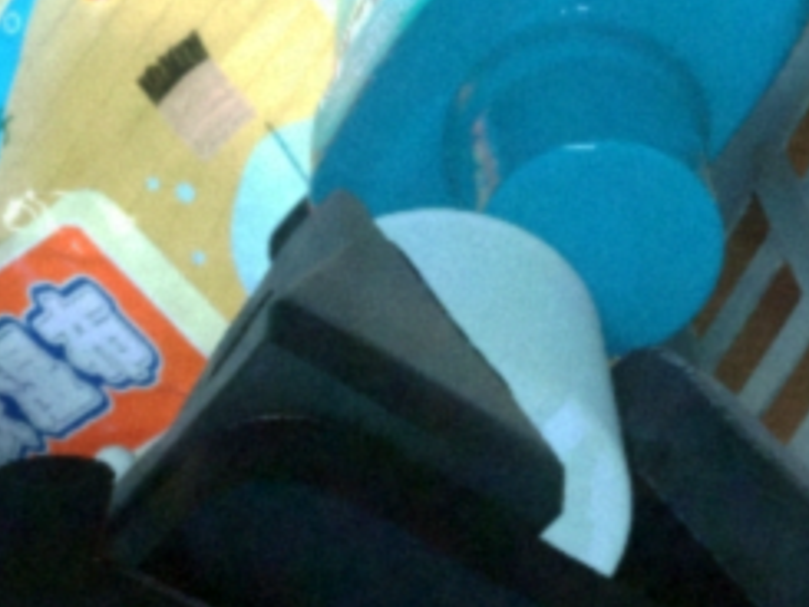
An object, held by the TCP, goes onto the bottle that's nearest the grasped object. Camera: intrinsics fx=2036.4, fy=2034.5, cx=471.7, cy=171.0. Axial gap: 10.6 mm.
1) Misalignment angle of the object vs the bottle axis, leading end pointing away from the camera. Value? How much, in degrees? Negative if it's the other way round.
-4
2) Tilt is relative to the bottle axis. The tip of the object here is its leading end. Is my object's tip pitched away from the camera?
No.
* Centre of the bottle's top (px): (599, 257)
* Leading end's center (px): (433, 348)
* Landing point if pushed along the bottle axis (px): (430, 294)
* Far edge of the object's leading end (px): (453, 479)
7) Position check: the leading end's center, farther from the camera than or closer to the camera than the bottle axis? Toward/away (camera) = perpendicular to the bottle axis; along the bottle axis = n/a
Farther
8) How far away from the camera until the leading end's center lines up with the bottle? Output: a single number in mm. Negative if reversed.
-1.8
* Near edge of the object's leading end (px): (410, 206)
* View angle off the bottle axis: 30°
